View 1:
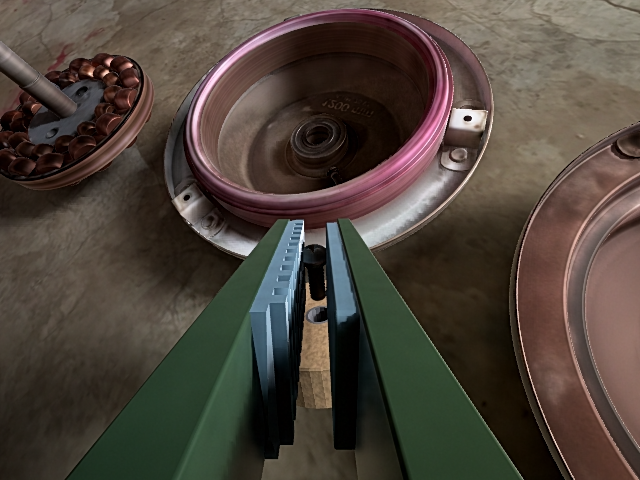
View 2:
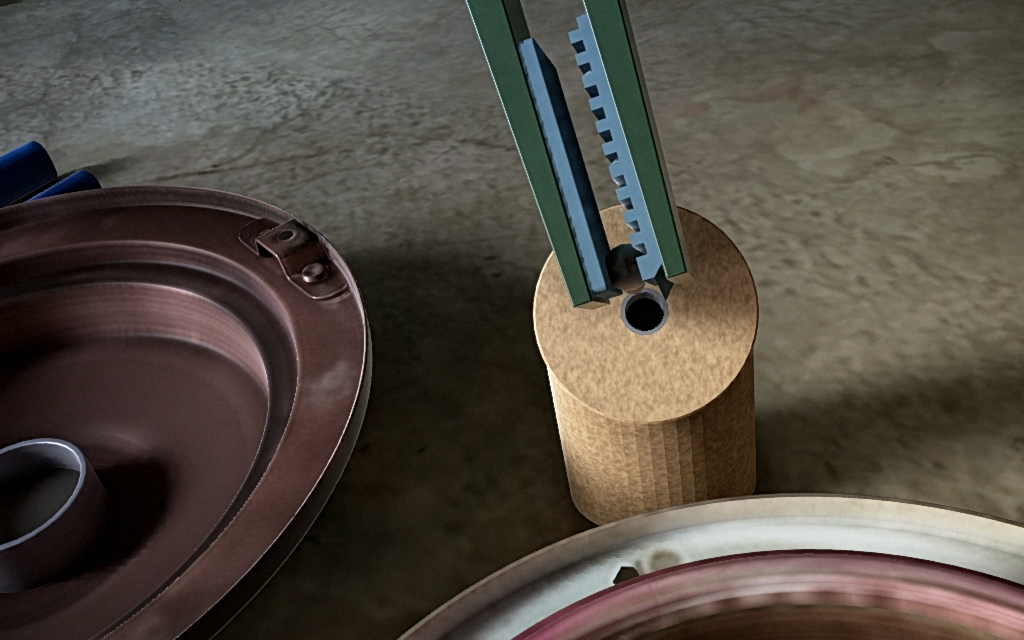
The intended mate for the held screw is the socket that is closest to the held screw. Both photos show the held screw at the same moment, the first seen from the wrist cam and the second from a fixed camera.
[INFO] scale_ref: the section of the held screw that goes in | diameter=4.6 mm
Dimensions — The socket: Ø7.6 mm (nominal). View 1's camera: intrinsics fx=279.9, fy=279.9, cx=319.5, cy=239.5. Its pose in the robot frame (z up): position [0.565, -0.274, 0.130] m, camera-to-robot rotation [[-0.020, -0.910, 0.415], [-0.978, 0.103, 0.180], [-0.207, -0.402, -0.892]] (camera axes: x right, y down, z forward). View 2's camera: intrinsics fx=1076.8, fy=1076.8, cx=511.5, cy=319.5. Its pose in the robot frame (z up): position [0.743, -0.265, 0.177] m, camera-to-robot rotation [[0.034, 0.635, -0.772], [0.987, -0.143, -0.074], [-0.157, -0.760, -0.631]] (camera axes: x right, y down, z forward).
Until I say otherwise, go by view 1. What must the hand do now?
Tilt the held screw's rear end 5° further from the camera, pivoting on its leading end. Move the held screw 4.8 mm further from the camera. Then guide it straight in.
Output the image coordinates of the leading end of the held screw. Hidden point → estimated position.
x=318, y=296
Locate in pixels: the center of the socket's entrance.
x=319, y=314
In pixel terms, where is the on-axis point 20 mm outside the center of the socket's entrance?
x=311, y=258
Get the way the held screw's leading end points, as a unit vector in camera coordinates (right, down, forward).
[0.09, 0.90, 0.44]
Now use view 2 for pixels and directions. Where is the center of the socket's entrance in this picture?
x=644, y=311
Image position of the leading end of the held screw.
x=633, y=282
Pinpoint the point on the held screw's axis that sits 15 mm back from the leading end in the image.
x=626, y=265
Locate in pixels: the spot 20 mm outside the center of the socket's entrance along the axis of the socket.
x=643, y=299
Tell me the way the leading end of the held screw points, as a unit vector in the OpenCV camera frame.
[0.18, 0.17, 0.97]
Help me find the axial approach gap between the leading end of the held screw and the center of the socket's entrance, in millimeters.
9.7 mm
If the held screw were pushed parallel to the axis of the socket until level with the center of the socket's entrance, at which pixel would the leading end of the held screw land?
x=634, y=289
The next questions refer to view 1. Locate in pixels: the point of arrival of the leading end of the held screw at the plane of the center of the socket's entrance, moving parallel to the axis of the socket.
x=322, y=323
